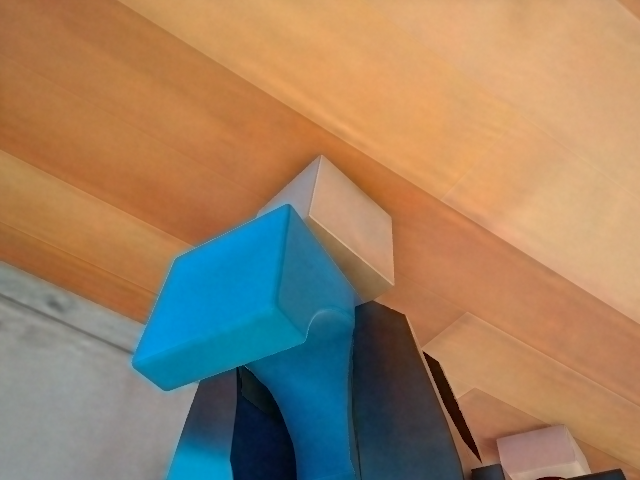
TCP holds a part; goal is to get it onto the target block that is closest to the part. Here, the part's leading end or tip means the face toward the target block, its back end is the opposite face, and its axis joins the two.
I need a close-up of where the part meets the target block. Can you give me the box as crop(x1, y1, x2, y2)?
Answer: crop(90, 90, 440, 440)
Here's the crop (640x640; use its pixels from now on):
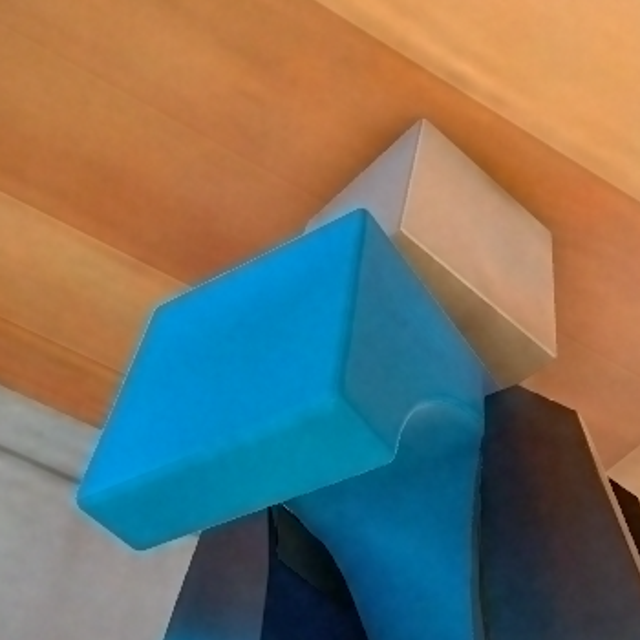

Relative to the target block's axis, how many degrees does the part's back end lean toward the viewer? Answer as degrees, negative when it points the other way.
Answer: -0.2

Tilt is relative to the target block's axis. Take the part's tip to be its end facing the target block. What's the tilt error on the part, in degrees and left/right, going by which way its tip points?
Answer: 3.4° left

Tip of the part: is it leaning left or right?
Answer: Left.

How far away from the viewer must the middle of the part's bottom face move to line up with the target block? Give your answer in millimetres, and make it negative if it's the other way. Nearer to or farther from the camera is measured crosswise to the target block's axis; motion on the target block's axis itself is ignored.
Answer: -3

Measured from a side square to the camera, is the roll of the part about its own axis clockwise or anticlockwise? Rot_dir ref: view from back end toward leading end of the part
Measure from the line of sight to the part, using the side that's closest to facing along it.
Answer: anticlockwise

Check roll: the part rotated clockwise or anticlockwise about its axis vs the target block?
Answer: clockwise

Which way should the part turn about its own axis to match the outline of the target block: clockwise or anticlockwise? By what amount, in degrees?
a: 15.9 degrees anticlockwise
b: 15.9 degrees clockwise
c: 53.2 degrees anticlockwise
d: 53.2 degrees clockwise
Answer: a

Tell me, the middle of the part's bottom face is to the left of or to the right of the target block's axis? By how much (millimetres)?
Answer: 0 mm

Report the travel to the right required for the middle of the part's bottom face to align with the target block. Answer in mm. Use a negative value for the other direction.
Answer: 0
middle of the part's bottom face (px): (394, 416)
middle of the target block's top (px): (407, 352)
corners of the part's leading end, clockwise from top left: (153, 304), (364, 200), (593, 509), (415, 563)
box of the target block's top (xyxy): [258, 225, 562, 454]
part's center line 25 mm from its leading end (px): (379, 593)
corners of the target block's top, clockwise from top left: (258, 344), (399, 225), (562, 361), (413, 454)
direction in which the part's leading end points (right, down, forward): [0.04, -0.62, 0.79]
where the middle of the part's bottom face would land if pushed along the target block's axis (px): (402, 367)
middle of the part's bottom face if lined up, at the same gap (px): (399, 401)
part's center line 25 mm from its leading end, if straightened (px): (365, 590)
